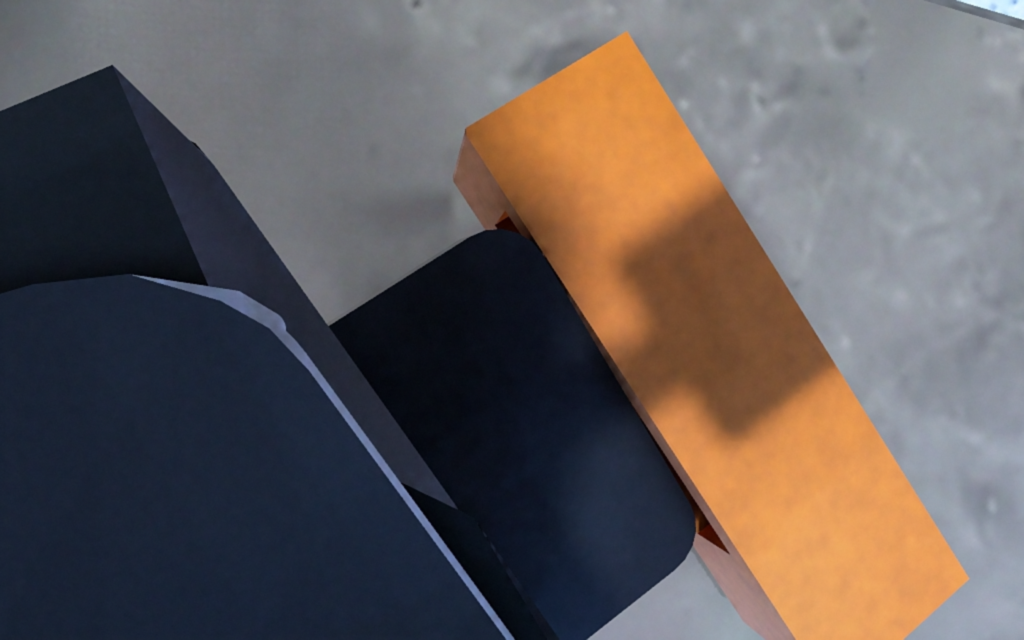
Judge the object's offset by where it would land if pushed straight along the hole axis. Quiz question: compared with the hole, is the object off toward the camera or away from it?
Toward it
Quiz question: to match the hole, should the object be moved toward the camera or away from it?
Away from it
